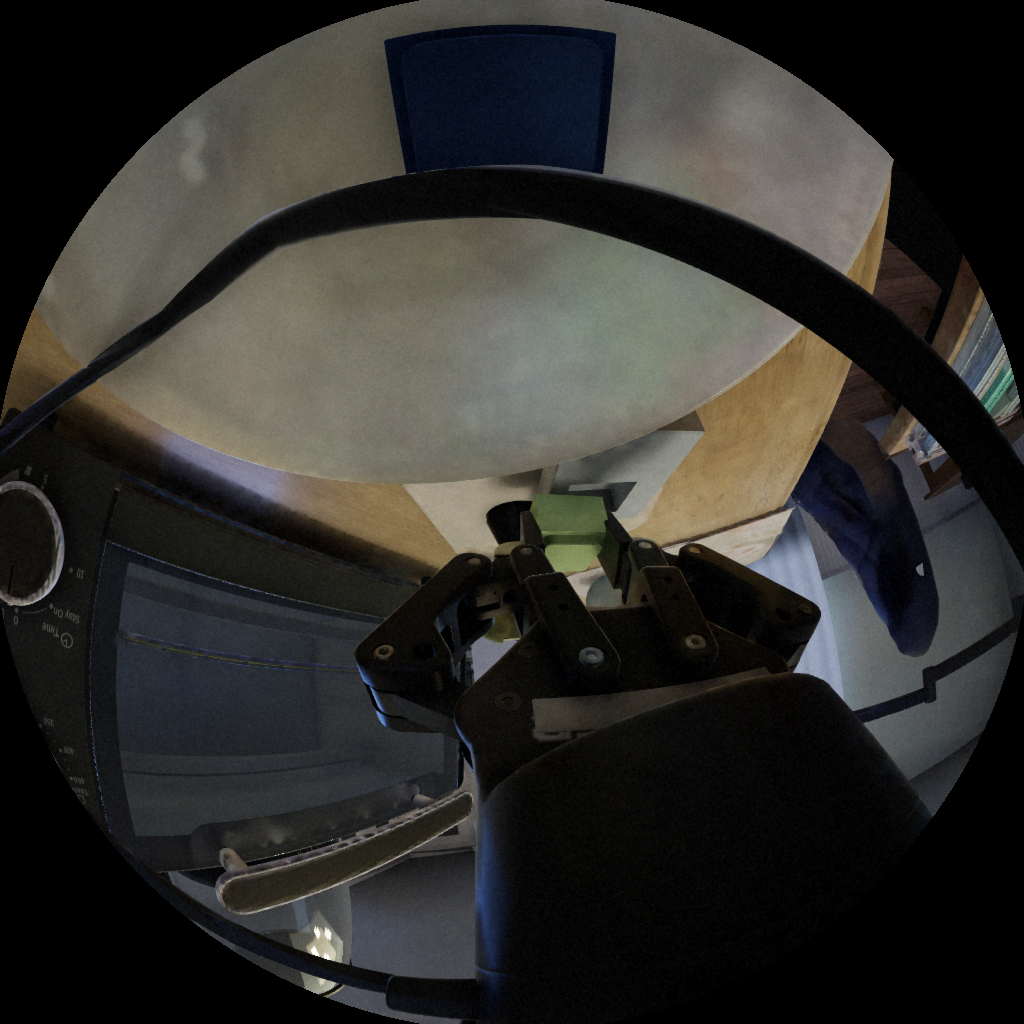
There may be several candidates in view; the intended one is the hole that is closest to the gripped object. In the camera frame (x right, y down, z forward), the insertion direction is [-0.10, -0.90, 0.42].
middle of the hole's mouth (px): [595, 499]
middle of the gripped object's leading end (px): [560, 515]
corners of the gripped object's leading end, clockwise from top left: [535, 493], [602, 496], [580, 532], [522, 531]
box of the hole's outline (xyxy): [557, 481, 637, 516]
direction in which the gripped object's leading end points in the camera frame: [-0.07, -0.82, 0.57]
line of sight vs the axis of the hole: 66 degrees
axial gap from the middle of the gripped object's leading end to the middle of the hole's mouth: 6.1 mm
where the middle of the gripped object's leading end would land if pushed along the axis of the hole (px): [558, 503]
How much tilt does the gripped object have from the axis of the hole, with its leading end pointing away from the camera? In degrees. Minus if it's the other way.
10
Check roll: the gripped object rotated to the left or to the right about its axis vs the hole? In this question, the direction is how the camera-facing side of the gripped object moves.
right
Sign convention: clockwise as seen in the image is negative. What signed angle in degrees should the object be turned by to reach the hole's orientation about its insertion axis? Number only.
7
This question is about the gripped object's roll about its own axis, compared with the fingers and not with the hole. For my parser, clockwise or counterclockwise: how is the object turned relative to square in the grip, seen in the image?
clockwise
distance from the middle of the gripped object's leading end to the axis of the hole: 18.9 mm
